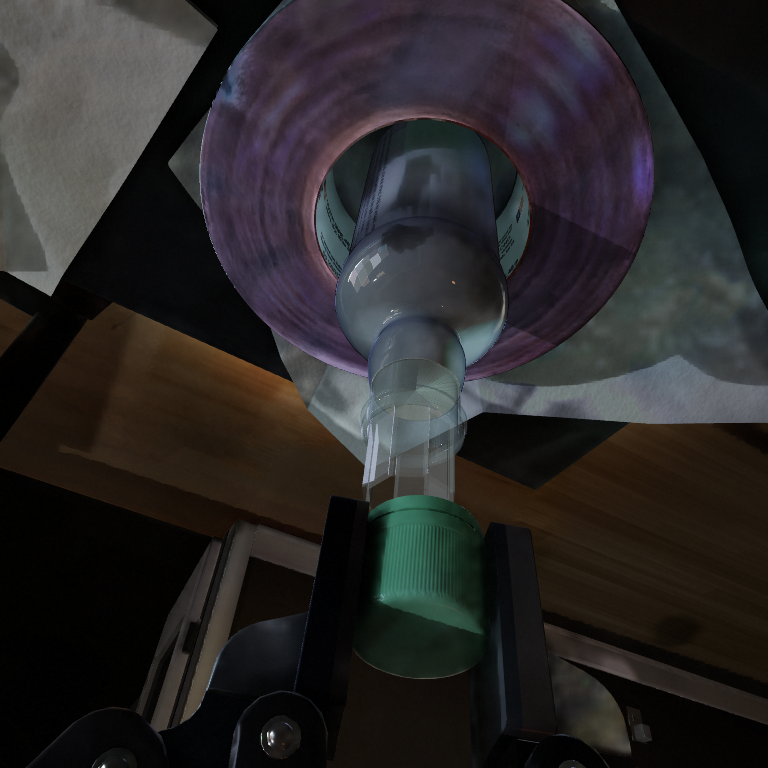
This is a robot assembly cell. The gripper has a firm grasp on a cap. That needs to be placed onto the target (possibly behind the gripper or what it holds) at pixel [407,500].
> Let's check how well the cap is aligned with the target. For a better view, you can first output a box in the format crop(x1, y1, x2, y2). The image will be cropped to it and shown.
crop(220, 400, 510, 690)
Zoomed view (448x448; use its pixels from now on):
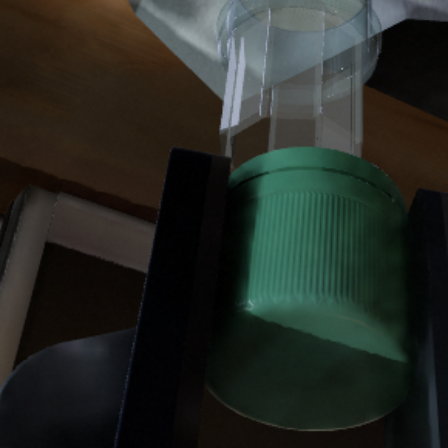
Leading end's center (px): [310, 213]
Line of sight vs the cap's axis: 49°
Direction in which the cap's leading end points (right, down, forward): [0.08, -0.57, 0.82]
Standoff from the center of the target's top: 8.6 mm
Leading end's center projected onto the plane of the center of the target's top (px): [313, 158]
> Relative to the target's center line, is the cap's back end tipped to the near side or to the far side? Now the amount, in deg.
9° to the near side
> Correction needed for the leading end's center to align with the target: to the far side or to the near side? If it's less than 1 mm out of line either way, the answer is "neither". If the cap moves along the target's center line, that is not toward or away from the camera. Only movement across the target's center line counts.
neither
